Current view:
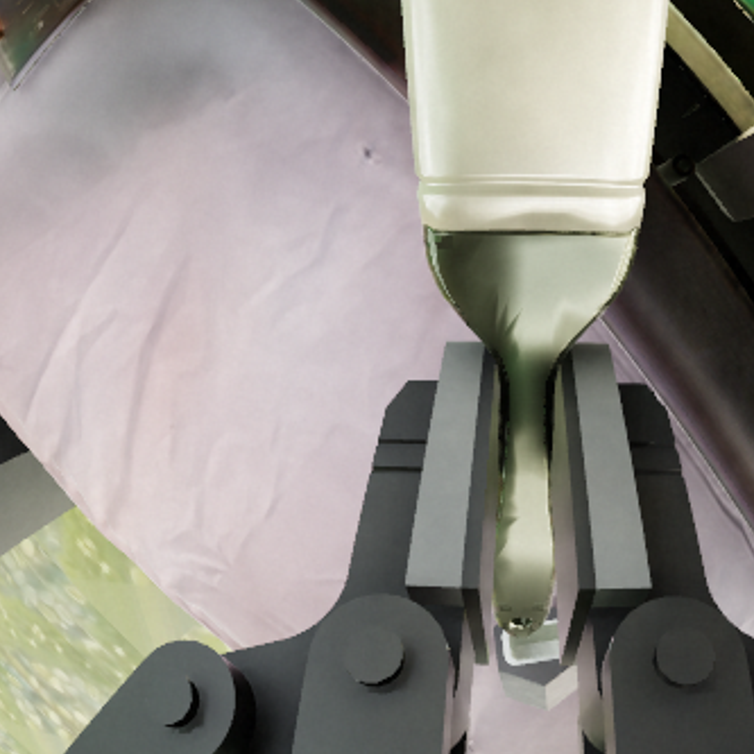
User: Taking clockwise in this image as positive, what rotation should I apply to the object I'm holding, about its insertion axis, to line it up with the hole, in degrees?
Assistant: -7°
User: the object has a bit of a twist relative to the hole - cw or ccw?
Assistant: cw
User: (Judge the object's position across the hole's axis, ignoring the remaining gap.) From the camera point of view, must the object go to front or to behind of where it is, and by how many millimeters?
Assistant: To behind, 2.8 mm
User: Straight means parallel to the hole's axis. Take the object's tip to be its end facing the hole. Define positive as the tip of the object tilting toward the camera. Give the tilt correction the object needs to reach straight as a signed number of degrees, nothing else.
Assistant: 4
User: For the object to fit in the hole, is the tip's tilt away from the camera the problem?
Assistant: Yes
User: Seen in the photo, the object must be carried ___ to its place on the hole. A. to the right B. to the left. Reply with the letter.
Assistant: A
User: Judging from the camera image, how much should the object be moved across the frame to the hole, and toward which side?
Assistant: 4.1 mm toward the right
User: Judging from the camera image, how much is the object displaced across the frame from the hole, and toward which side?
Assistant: 4.1 mm toward the left
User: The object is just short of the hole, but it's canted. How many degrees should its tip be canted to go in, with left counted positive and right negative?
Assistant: -4°
